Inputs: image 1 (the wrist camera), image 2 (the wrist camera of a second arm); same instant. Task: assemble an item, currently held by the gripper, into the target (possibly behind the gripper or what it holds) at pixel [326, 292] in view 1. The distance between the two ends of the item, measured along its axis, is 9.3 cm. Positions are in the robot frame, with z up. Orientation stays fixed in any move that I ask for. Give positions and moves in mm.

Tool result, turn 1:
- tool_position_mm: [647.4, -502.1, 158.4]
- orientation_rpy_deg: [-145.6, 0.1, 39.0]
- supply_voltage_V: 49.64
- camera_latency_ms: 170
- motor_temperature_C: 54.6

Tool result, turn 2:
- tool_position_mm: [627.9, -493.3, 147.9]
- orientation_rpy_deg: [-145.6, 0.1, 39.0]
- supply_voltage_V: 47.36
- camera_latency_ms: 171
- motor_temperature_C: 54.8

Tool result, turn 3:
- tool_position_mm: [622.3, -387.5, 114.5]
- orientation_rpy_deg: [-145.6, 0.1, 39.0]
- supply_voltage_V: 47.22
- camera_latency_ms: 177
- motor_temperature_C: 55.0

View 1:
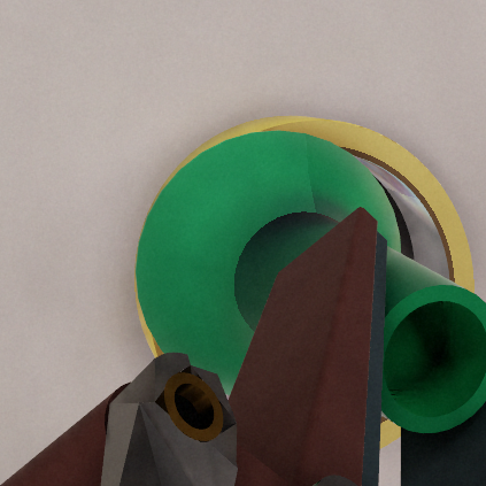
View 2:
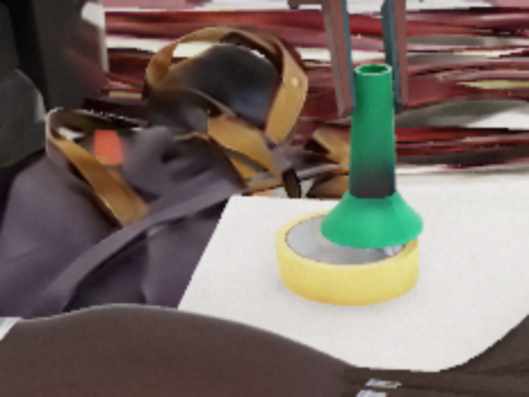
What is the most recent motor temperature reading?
55.0 C
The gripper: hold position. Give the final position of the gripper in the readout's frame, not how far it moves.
[622.3, -387.5, 114.5]
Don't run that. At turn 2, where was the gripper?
[627.9, -493.3, 147.9]
